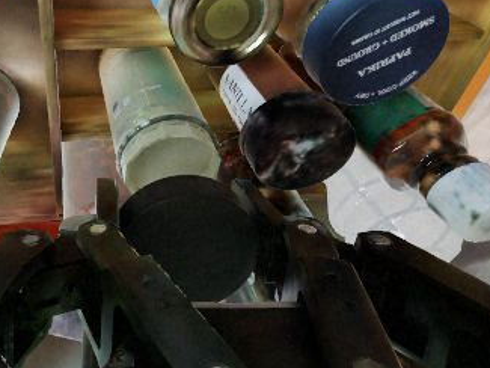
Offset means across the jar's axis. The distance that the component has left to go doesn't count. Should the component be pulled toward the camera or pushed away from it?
pushed
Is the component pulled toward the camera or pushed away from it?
pulled
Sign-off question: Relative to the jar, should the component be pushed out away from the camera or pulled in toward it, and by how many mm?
Out away from the camera, 8 mm
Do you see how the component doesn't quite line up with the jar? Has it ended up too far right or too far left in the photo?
It's ended up too far left.
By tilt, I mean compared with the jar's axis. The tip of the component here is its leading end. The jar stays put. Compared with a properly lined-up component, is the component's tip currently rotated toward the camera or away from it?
The tip is rotated 14° away from the camera.
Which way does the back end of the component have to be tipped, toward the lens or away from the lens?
Away from the lens
